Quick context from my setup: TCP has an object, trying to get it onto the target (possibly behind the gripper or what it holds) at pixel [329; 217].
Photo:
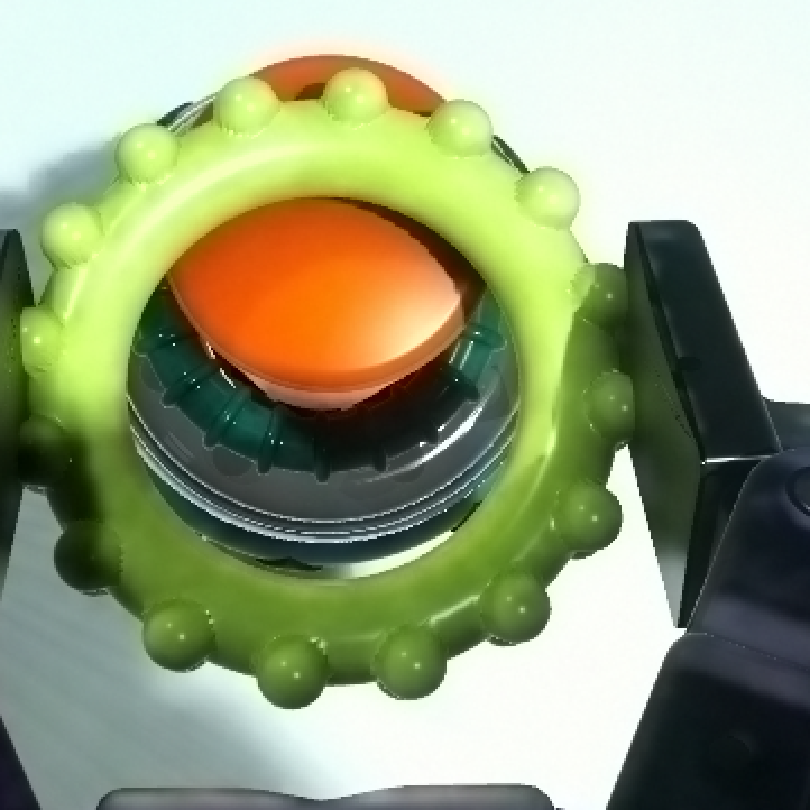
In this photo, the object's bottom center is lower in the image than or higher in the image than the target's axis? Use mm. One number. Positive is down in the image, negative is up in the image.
20.6
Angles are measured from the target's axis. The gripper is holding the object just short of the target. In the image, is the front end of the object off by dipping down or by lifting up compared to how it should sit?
down
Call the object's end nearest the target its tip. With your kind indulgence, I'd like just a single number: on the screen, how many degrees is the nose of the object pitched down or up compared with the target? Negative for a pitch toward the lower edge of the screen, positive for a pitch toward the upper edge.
-7.1°
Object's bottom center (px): (322, 393)
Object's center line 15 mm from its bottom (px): (324, 369)
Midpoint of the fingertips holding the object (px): (321, 259)
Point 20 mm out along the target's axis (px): (332, 186)
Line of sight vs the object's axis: 9.4 deg
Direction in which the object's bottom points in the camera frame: [0.01, 0.24, 0.97]
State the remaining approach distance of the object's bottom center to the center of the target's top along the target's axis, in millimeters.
Hard to tell from nearly end-on: about 0 to 18 mm. A side view would settle it.
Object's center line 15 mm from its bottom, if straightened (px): (324, 387)
